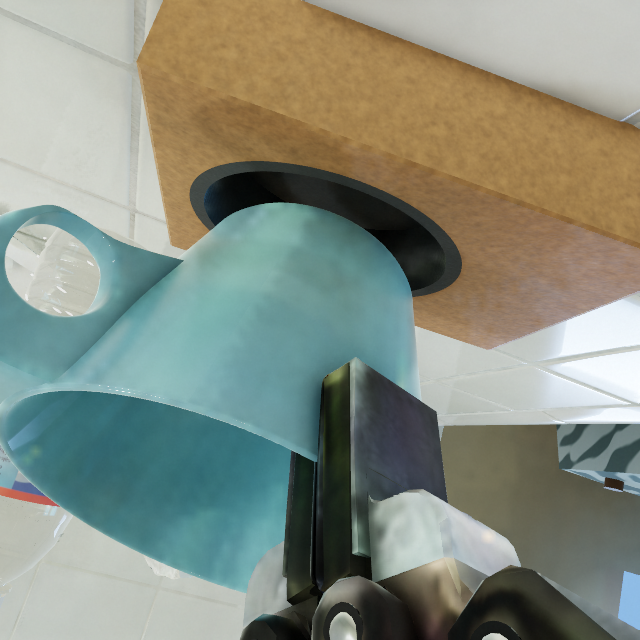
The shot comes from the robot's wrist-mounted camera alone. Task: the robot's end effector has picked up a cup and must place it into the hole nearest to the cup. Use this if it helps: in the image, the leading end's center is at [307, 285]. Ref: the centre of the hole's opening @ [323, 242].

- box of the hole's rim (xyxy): [203, 172, 445, 292]
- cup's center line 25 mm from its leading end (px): [280, 351]
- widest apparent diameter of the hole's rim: 251 px
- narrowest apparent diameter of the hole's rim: 100 px
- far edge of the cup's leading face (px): [287, 343]
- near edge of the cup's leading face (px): [334, 209]
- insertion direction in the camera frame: [0.27, -0.92, 0.27]
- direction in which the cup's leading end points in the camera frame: [0.27, -0.73, 0.62]
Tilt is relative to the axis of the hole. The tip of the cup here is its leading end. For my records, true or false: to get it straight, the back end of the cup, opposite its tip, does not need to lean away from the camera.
False
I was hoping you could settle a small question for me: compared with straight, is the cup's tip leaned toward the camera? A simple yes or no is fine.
No
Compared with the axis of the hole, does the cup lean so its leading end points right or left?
right
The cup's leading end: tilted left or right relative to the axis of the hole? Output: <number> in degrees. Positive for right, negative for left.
4
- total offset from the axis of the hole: 0.6 mm
